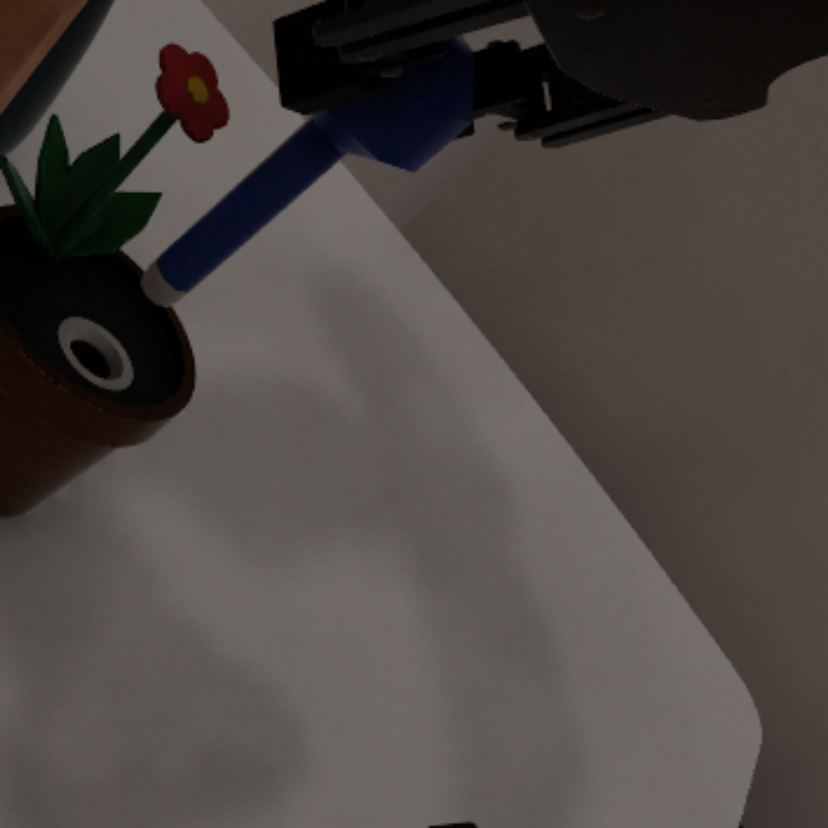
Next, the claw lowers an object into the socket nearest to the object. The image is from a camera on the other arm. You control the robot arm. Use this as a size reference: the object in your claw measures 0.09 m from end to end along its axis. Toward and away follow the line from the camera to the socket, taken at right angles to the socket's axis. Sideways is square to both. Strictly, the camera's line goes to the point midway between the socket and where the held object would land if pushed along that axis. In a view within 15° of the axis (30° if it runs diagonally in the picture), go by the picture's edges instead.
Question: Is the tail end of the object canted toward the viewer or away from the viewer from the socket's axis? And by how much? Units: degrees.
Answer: Toward, 4 deg

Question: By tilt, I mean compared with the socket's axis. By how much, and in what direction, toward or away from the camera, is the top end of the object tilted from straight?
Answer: 4° toward the camera

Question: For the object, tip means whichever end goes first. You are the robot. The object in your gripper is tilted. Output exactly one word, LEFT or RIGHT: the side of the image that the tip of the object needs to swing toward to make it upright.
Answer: RIGHT

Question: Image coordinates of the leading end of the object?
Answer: (154, 291)

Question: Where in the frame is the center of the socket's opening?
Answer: (96, 353)

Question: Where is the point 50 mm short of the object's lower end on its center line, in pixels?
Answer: (307, 154)

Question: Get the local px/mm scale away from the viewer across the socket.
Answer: 2.2

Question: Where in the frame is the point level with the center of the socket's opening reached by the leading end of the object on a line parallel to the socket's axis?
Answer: (95, 352)

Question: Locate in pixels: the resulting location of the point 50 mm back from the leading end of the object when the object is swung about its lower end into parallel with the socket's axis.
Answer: (298, 139)

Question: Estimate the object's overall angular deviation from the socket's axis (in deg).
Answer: 5 deg
